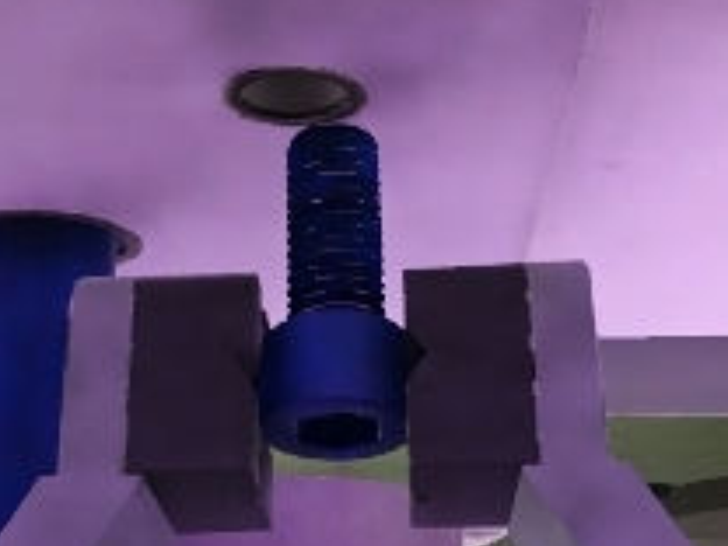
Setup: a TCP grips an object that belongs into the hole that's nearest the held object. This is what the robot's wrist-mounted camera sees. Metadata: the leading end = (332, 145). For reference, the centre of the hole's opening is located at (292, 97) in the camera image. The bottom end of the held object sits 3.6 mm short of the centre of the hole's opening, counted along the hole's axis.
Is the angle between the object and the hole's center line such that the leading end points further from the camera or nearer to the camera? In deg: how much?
14° further
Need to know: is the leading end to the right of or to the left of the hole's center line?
Right
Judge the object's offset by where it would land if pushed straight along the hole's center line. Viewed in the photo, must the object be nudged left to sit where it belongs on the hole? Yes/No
Yes
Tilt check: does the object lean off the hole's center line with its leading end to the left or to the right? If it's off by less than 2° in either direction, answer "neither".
neither
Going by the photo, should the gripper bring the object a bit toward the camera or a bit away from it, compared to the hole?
A bit toward the camera, 2.4 mm.
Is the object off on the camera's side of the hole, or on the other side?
the other side
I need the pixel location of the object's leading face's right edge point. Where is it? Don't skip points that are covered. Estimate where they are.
(379, 146)
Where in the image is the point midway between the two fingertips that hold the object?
(333, 284)
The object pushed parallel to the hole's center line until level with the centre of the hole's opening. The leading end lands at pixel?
(332, 108)
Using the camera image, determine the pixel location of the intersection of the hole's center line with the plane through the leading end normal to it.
(292, 135)
